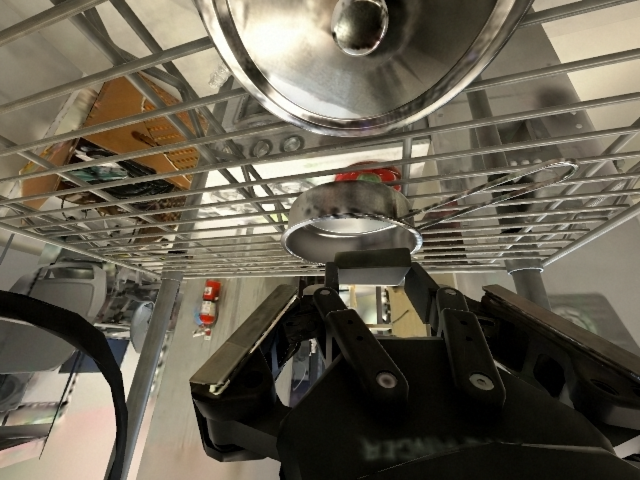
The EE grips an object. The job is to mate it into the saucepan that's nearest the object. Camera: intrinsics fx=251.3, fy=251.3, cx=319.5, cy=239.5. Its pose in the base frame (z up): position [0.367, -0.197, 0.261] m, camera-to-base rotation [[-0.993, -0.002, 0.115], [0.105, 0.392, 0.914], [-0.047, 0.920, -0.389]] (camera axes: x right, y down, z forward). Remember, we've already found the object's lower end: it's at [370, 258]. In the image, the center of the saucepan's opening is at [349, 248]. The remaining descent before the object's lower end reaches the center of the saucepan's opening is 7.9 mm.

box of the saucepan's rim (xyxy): [286, 219, 415, 266]
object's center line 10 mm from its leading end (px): [372, 271]
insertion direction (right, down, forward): [0.05, -0.92, 0.39]
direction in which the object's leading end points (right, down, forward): [0.01, -0.87, 0.48]
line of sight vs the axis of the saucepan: 69 deg
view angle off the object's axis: 66 deg
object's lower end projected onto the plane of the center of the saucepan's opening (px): [370, 247]
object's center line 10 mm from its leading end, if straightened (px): [371, 272]
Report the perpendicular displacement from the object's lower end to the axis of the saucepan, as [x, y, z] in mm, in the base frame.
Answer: [15.0, 1.0, 0.0]
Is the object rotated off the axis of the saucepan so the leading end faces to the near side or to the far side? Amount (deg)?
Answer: 6 deg to the far side
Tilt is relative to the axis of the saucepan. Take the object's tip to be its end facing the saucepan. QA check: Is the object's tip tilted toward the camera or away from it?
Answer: The tip is tilted 6° away from the camera.
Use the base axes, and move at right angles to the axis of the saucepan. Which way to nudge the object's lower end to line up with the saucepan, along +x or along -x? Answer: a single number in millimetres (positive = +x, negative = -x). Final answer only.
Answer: +15.0
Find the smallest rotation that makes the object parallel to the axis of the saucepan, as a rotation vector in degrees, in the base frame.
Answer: [-6, 3, 0]
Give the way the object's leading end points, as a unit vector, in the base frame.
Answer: [0.05, 0.10, -0.99]
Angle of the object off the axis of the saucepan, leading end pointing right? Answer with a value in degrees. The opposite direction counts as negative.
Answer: -3
